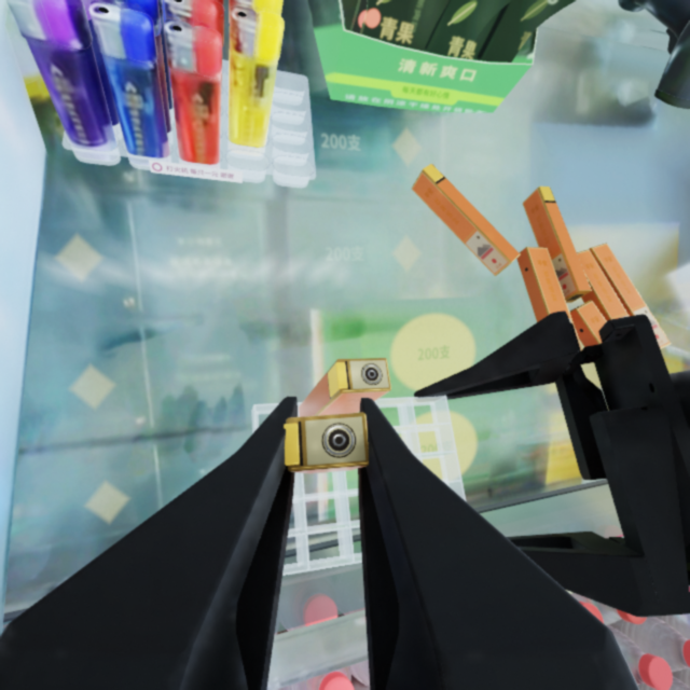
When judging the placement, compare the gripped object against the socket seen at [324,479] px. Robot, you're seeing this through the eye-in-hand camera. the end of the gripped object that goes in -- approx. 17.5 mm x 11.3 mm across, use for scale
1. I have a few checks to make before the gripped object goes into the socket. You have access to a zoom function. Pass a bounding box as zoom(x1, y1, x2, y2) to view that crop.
zoom(230, 370, 430, 570)
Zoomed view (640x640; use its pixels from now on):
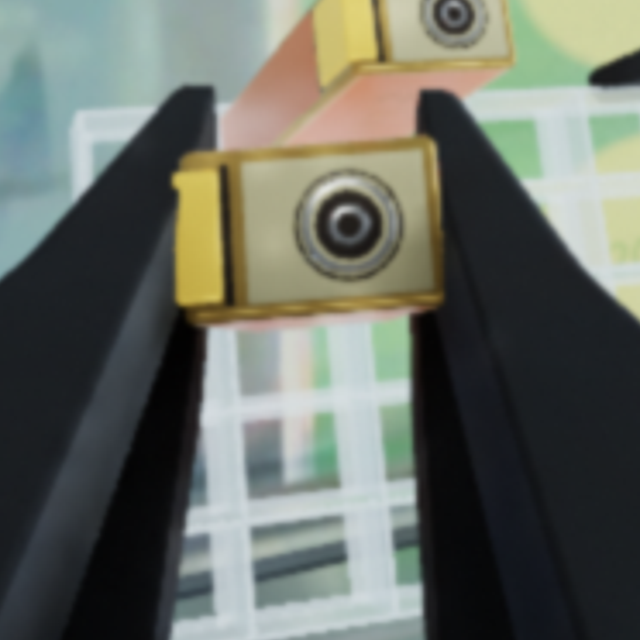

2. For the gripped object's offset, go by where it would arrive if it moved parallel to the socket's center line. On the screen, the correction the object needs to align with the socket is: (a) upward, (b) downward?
(b) downward

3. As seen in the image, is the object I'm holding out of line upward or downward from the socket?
upward

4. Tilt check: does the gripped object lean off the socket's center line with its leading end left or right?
right

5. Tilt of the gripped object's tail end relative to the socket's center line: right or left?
left

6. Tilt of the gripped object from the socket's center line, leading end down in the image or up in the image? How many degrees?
up, 4°

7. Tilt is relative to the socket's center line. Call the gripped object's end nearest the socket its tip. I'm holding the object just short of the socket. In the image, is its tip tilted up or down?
Up

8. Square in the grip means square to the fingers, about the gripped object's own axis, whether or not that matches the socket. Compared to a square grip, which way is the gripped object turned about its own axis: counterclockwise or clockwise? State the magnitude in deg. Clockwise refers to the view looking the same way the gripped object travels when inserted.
counterclockwise, 6°

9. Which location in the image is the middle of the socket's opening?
[302, 349]

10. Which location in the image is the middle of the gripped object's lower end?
[318, 279]

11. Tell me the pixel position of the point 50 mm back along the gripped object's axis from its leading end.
[315, 255]

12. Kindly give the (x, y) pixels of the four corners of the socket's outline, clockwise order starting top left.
[233, 307], [361, 295], [371, 392], [240, 406]

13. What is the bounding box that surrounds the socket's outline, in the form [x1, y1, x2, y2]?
[233, 295, 371, 406]

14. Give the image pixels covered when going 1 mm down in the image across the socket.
7.5

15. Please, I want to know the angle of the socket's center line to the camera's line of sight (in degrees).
14°

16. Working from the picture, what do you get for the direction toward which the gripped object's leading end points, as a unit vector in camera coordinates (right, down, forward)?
[-0.03, 0.30, 0.95]

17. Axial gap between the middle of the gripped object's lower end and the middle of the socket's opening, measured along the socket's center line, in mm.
Unclear when looking along the axis: about 15 to 36 mm. A side view would help.

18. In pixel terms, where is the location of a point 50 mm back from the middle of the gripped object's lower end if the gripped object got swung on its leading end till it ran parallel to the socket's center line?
[450, 217]

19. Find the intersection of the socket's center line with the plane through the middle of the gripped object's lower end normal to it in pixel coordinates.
[348, 336]

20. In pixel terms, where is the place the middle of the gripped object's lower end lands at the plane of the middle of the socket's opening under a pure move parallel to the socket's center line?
[276, 299]
